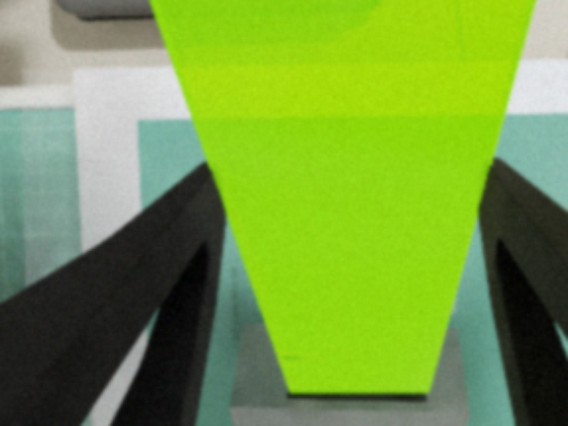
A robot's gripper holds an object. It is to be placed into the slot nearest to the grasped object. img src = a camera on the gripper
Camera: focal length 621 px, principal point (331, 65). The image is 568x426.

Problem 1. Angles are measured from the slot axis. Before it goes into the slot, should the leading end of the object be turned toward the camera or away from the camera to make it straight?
toward
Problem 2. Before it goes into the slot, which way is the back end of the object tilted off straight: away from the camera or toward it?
The back end is tilted 13.1° toward the camera.
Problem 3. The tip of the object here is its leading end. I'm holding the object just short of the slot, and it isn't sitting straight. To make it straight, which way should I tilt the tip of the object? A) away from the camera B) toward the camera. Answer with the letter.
B
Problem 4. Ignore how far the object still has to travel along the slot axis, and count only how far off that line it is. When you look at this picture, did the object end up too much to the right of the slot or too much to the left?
right
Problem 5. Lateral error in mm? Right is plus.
1.1 mm
